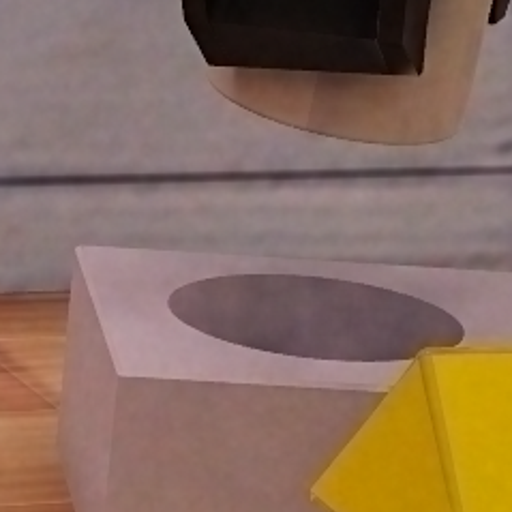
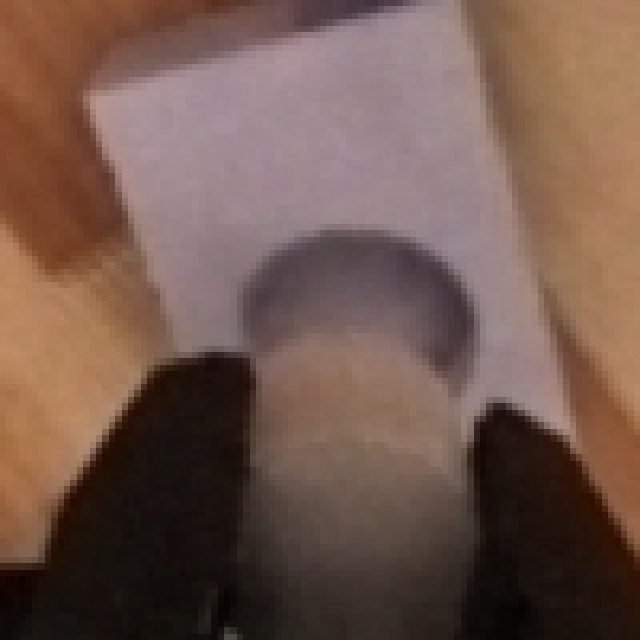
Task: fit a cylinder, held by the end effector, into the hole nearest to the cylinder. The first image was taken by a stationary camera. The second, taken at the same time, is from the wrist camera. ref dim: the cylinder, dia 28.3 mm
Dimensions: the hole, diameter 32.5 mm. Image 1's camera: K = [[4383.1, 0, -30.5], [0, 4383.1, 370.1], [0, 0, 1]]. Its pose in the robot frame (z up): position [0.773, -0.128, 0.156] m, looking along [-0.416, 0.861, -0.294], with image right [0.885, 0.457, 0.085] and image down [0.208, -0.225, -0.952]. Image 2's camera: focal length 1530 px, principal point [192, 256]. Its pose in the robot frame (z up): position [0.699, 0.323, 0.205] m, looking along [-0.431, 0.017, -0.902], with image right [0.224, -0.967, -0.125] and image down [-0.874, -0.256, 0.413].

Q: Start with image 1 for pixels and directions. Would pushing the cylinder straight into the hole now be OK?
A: No. Swing the cylinder's back end 6 deg left and 3 deg to the far side, pivoting on its leading end. Then guide it straight in.
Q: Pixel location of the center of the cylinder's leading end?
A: [333, 100]
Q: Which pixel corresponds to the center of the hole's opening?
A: [315, 316]
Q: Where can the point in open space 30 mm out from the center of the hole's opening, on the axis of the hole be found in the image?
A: [346, 49]
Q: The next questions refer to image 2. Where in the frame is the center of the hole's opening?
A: [353, 340]
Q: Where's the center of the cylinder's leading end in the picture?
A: [341, 441]
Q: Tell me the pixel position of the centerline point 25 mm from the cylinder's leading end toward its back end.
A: [344, 544]
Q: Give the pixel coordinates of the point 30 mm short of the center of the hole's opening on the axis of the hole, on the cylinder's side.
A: [345, 462]
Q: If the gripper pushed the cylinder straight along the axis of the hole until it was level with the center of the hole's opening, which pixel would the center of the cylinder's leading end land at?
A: [348, 346]
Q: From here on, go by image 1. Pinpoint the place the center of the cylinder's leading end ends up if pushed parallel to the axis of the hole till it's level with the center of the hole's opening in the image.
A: [309, 313]
